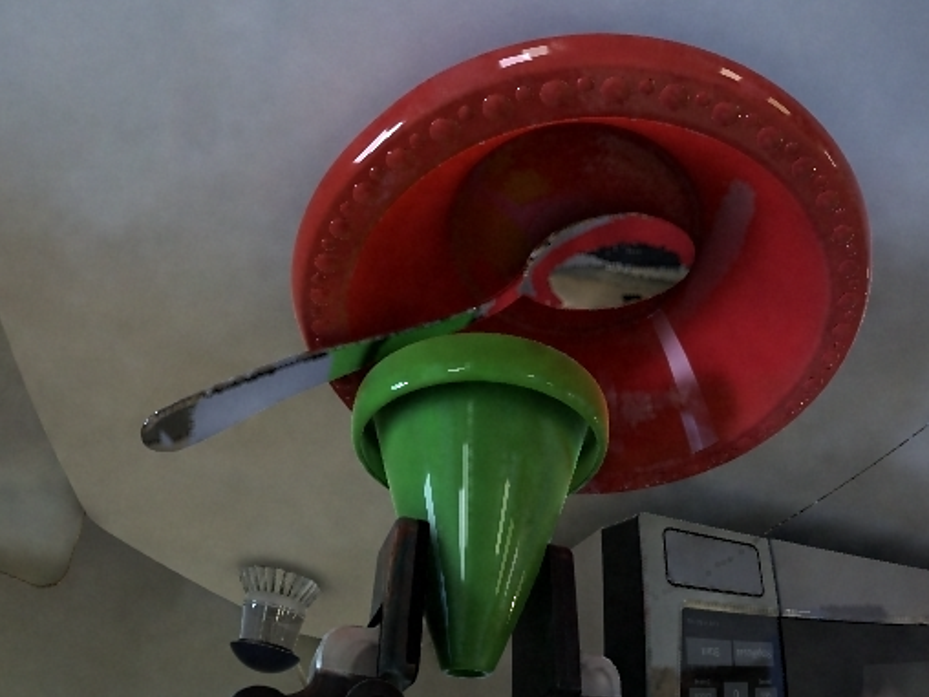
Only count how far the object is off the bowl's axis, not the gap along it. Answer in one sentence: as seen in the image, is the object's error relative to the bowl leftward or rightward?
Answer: Its error is leftward.

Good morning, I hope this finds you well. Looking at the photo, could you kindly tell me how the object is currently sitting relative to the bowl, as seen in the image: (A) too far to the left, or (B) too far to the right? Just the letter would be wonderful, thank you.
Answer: A

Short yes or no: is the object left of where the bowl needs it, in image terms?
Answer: Yes

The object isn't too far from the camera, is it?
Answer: Yes, it is.

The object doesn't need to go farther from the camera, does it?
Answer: No, it doesn't.
